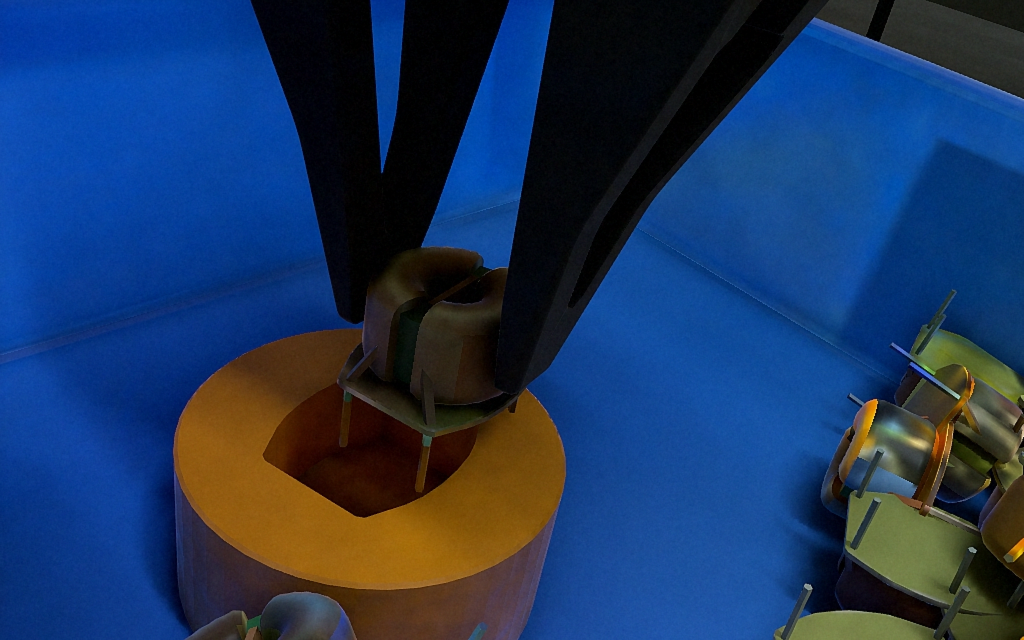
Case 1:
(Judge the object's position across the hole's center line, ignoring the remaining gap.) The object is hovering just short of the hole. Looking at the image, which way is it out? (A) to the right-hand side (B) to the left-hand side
A
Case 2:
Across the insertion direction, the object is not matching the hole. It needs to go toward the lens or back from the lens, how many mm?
Toward the lens, 2 mm.
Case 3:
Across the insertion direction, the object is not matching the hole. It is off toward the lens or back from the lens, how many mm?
Back from the lens, 2 mm.
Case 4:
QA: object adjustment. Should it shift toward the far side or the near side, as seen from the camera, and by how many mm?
Near side, 2 mm
